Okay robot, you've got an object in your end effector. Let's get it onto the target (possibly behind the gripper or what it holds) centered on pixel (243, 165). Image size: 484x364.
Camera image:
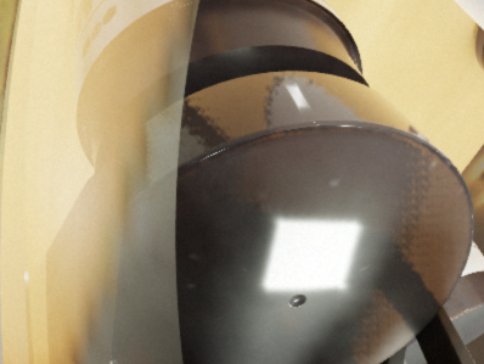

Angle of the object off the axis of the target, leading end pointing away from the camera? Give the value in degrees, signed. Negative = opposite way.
15
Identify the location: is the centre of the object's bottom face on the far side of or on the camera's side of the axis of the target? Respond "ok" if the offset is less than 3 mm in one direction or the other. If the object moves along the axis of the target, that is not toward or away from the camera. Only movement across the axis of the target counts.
ok
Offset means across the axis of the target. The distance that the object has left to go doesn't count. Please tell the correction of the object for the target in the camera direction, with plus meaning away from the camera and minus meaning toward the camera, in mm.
-1 mm
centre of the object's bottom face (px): [269, 232]
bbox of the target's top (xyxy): [94, 45, 377, 248]
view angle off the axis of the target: 51°
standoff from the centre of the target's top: 23 mm
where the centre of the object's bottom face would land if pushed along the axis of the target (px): [245, 167]
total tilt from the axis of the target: 15°
